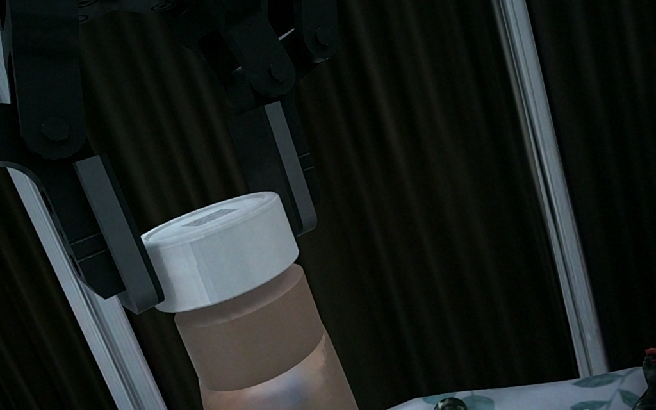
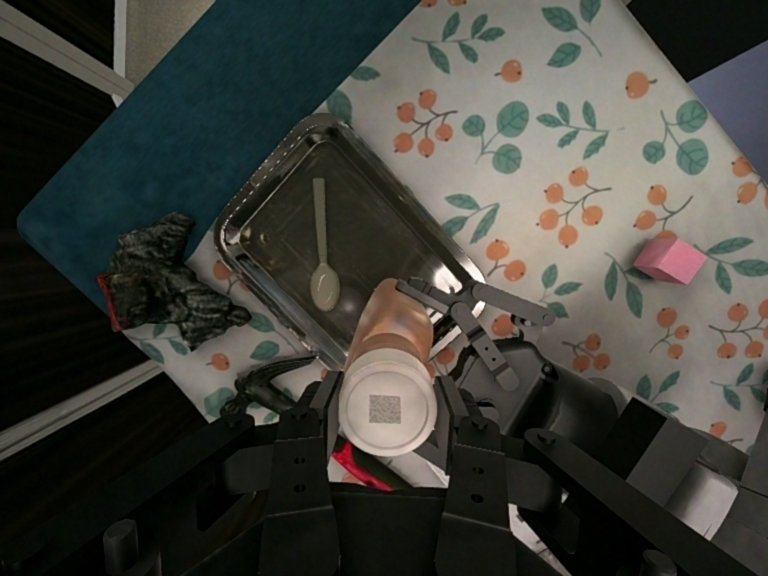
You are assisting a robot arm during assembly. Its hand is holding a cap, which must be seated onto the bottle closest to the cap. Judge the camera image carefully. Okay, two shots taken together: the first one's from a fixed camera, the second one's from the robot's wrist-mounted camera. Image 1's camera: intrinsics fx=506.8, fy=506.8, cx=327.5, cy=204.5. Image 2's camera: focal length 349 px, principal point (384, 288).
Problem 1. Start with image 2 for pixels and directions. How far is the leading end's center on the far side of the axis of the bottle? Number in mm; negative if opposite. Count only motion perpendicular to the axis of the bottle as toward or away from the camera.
3.2
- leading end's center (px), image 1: (228, 275)
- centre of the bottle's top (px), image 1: (239, 291)
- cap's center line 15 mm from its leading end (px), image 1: (209, 225)
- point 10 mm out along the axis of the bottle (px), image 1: (226, 258)
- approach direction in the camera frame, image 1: [0.31, 0.93, 0.21]
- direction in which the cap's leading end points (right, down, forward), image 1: [0.30, 0.93, 0.20]
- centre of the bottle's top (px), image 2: (387, 381)
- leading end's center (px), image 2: (387, 392)
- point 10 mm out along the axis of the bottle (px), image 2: (387, 390)
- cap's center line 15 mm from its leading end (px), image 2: (387, 407)
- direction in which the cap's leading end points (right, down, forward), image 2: [0.02, -0.13, 0.99]
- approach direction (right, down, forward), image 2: [0.01, -0.13, 0.99]
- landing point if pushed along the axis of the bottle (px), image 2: (387, 388)
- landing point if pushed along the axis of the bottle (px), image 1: (234, 290)
